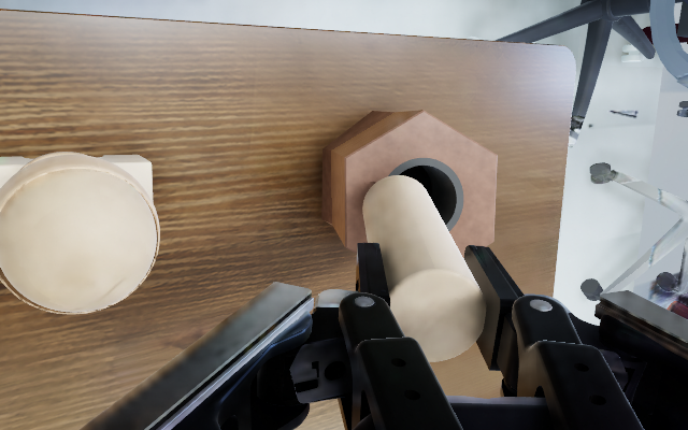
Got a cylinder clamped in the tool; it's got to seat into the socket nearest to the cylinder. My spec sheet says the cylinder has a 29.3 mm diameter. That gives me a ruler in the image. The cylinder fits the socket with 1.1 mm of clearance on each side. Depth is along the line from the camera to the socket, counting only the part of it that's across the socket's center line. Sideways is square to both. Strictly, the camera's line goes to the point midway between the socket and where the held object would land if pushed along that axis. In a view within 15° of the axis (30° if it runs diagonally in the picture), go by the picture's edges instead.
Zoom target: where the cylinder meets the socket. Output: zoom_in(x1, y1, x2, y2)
zoom_in(250, 120, 490, 360)
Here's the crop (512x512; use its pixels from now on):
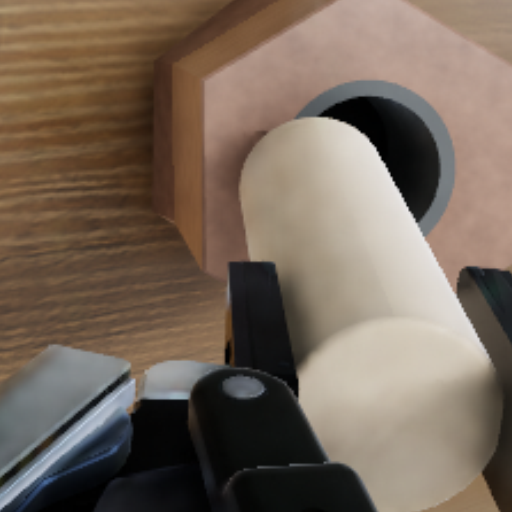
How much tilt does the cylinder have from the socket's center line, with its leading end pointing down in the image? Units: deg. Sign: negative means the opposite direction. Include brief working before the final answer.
Leading end at (311, 185)
50 mm back along its center line: (347, 290)
If it were straight, that would be at (382, 235)
The difference has a component of 65.9 px down in the image
At about 6.26 px/mm, that's 65.9 / 6.26 = 10.5 mm
Its back end leans asin(10.5 / 50) = 12° that way, so its leading end points up in the image
=> -12
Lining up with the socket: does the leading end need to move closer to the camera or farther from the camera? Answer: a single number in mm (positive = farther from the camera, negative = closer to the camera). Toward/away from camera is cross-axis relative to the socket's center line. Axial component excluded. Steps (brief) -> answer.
Leading end at (311, 185), socket at (366, 172)
Gap along the axis ≈ 4.3 mm
Pushed straight in, it lands at (307, 182)
Its miss has a component of 45.2 px closer to the camera
Scale that way ≈ 4.67 px/mm
Offset = 45.2 / 4.67 = 9.7 mm
=> 9.7
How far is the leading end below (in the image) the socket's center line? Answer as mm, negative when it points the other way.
8.0
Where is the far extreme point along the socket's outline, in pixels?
(428, 210)
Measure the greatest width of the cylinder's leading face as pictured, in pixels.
146 px
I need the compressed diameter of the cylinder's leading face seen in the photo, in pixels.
135 px
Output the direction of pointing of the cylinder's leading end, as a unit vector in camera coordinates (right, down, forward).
[-0.02, -0.35, 0.94]
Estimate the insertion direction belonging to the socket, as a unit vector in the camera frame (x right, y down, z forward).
[-0.13, -0.17, 0.98]
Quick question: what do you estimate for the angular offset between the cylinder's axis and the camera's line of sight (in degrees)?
21°
